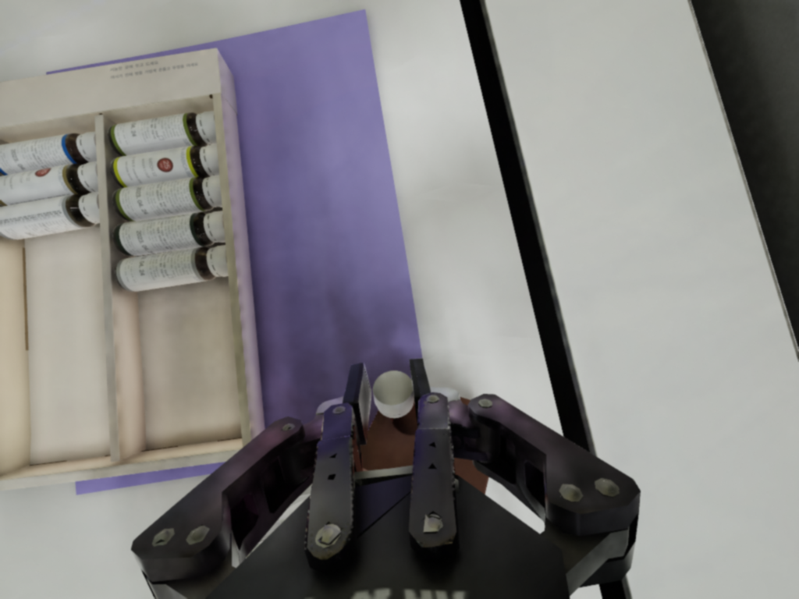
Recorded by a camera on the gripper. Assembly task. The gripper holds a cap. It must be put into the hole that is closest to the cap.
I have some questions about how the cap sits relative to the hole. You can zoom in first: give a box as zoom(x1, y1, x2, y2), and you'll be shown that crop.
zoom(350, 380, 470, 500)
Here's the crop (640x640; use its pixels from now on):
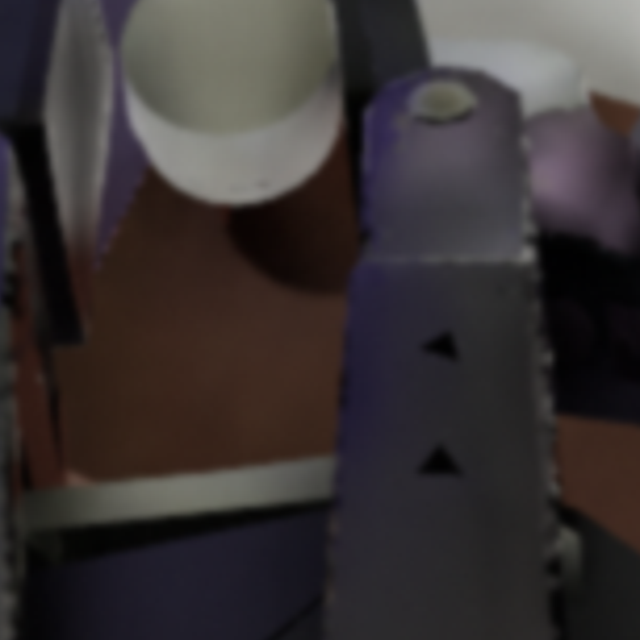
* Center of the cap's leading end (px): x=240, y=112
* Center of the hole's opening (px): x=330, y=189
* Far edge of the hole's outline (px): x=317, y=94
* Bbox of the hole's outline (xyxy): [220, 93, 441, 294]
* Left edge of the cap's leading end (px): x=139, y=125
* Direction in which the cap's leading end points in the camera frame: [0.08, 0.73, 0.68]
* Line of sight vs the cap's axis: 31.3°
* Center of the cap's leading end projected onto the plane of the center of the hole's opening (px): x=248, y=163
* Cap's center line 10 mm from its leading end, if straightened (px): x=232, y=56
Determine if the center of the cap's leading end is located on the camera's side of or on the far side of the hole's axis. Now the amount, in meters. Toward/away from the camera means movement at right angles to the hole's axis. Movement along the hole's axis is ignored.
0.004 m to the far side
